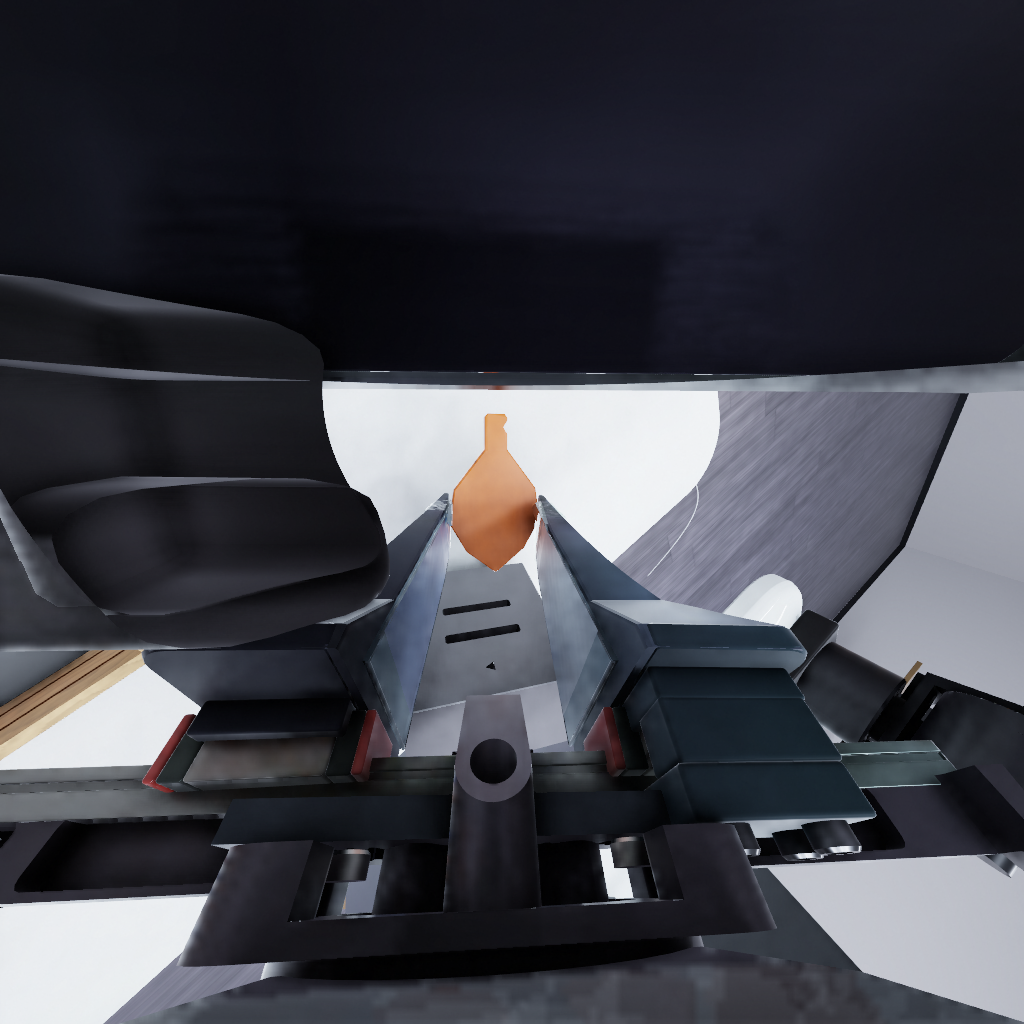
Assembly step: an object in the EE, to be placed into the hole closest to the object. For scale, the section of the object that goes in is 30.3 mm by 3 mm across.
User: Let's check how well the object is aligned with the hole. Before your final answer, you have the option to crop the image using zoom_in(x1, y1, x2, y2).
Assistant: zoom_in(360, 320, 690, 650)
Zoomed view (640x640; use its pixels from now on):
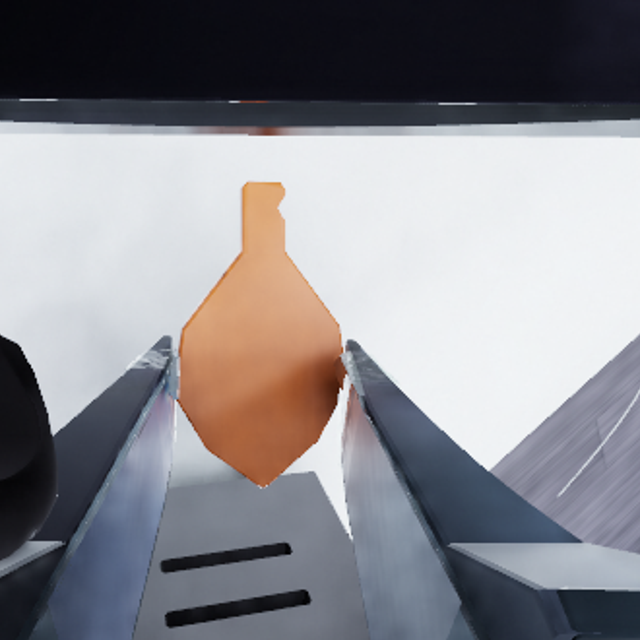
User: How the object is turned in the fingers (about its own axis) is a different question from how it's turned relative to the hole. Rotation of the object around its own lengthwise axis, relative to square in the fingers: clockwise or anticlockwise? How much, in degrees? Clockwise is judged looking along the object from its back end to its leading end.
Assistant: 12° anticlockwise
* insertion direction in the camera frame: [-0.03, 0.92, 0.40]
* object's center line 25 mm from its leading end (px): x=262, y=361
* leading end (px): x=262, y=486
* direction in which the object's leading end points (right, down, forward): [-0.01, 0.98, 0.19]
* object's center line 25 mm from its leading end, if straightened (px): x=263, y=369
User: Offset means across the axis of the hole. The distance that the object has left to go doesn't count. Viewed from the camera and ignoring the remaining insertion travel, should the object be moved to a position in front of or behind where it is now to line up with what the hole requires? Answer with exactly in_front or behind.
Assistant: behind
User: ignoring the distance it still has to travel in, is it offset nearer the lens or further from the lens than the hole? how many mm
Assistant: nearer the lens, 1.7 mm
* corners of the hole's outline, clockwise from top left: x=164, y=612, x=306, y=588, x=312, y=603, x=166, y=628
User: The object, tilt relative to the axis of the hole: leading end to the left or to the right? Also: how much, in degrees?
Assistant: 0°
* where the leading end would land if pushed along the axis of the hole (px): x=261, y=613
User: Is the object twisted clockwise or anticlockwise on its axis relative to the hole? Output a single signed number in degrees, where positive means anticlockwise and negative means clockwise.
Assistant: 0
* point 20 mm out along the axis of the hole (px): x=239, y=533
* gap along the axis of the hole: 32.7 mm
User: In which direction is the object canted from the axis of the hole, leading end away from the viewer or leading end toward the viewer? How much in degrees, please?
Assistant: 12° toward
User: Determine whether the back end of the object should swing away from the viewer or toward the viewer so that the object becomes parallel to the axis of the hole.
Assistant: toward
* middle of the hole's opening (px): x=239, y=607
